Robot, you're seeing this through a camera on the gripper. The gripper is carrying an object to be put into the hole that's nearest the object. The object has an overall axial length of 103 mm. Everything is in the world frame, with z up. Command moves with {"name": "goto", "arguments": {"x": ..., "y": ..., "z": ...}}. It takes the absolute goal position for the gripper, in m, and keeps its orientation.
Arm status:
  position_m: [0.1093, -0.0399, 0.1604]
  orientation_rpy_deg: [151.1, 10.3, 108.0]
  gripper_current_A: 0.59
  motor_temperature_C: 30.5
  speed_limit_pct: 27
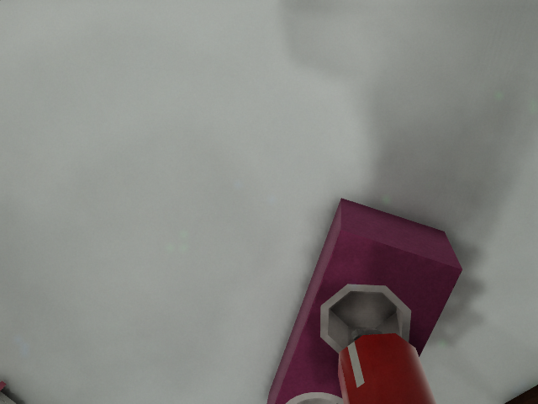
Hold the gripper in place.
{"name": "goto", "arguments": {"x": 0.1093, "y": -0.0399, "z": 0.1604}}
